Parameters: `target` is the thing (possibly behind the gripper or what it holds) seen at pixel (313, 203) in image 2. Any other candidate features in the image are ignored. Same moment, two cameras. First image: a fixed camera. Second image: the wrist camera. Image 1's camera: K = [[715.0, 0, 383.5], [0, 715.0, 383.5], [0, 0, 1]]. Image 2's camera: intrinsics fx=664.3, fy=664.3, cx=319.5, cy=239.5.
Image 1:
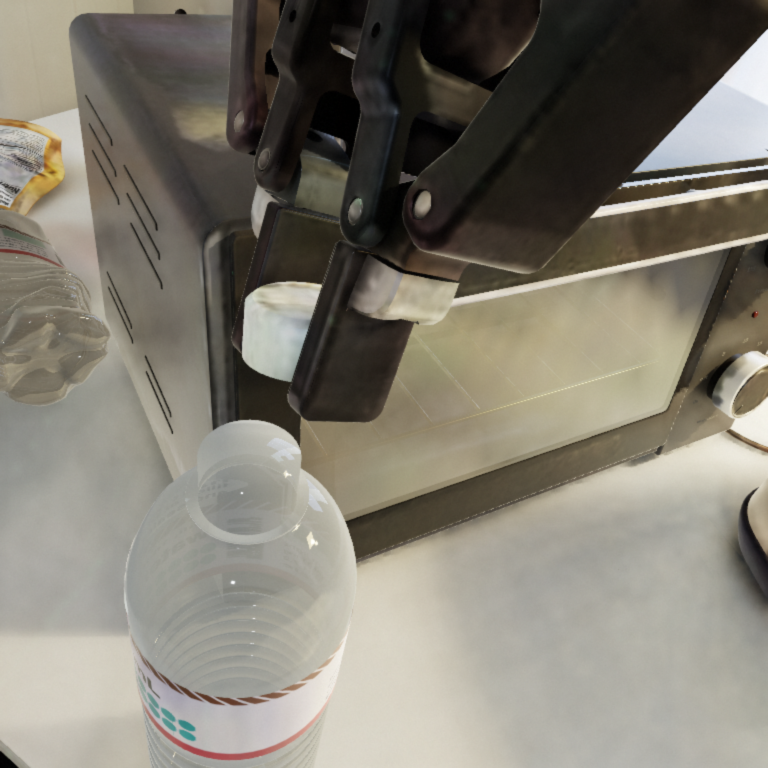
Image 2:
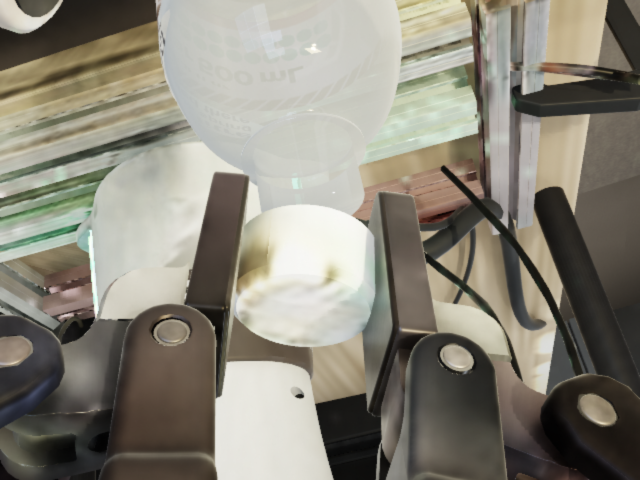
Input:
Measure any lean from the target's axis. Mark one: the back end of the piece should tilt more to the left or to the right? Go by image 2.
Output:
right
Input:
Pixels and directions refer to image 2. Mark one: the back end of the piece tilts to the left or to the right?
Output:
left
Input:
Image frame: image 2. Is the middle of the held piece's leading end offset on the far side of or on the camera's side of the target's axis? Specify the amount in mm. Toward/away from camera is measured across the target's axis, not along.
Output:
Camera's side, 16 mm
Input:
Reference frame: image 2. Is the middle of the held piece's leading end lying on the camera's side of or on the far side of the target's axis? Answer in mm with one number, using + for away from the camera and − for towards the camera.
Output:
-16
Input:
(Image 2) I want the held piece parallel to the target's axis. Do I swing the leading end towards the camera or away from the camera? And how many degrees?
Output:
Towards, 10 degrees
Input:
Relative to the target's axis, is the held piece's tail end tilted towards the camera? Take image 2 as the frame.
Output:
Yes
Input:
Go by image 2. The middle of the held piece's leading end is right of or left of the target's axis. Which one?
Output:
Left
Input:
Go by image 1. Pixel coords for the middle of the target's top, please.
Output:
(250, 455)
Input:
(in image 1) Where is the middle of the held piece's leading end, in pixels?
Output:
(301, 357)
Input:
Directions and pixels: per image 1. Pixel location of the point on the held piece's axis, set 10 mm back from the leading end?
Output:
(305, 316)
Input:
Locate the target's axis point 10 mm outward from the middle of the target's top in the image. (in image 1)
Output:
(251, 425)
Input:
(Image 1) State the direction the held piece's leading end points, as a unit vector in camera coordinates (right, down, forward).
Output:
[-0.14, 0.89, 0.44]
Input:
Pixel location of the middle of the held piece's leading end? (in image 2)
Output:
(307, 251)
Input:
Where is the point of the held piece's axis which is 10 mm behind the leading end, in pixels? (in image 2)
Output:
(304, 294)
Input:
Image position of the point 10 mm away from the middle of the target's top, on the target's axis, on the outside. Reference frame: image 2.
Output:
(320, 241)
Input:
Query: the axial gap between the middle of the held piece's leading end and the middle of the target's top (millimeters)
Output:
21 mm
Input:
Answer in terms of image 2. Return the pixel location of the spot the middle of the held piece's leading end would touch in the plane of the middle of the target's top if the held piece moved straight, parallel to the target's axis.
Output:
(291, 165)
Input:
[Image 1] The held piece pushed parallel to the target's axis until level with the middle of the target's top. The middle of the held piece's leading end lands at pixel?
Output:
(295, 420)
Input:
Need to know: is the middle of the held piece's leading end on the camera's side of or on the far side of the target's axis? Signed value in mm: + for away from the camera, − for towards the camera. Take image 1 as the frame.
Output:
+13
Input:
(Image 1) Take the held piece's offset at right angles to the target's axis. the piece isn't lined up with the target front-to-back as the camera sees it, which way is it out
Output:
back, away from the camera
